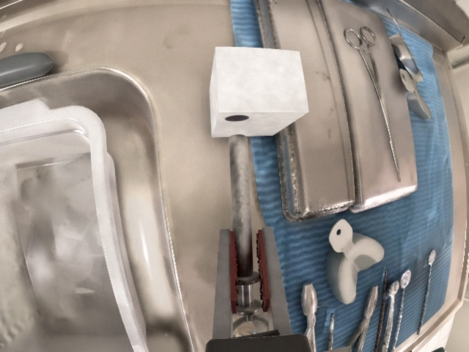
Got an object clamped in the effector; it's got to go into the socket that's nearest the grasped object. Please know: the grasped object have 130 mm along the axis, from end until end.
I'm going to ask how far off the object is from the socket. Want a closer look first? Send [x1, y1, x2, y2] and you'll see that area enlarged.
[190, 70, 310, 190]
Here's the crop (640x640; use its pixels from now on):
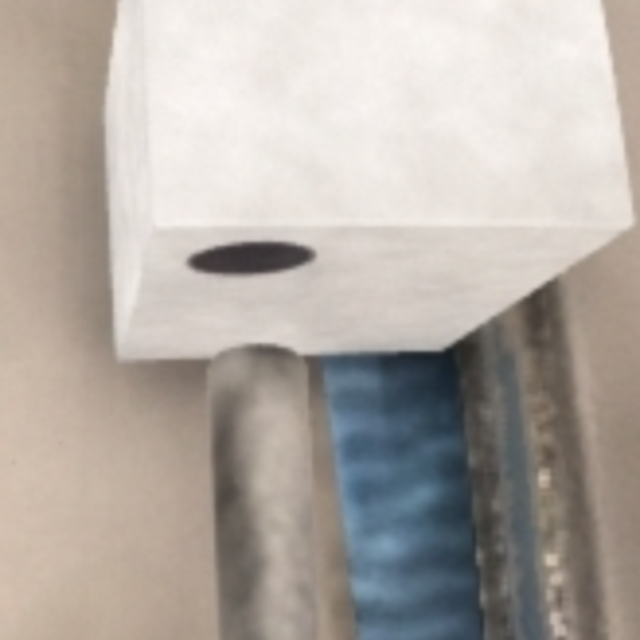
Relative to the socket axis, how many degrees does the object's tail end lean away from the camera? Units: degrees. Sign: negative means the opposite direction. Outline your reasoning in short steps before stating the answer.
If it were straight, the object would be seen about 79° from end-on
It's seen about 74° from end-on
Its tail end leans 79 - 74 = 5° towards the camera, so its leading end points away from the camera
Final answer: -5
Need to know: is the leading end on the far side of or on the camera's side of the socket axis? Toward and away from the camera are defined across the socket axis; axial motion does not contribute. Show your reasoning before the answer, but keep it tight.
Leading end at (255, 352), socket at (251, 259)
Gap along the axis ≈ 7.6 mm
Pushed straight in, it lands at (250, 280)
Its miss has a component of 20.9 px away from the camera
Scale that way ≈ 2.54 px/mm
Offset = 20.9 / 2.54 = 8.2 mm
Final answer: Far side
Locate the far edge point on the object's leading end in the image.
(256, 365)
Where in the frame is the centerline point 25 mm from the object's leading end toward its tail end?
(270, 596)
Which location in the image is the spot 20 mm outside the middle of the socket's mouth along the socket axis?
(265, 463)
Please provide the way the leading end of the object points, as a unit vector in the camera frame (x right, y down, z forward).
[-0.06, -0.99, 0.11]
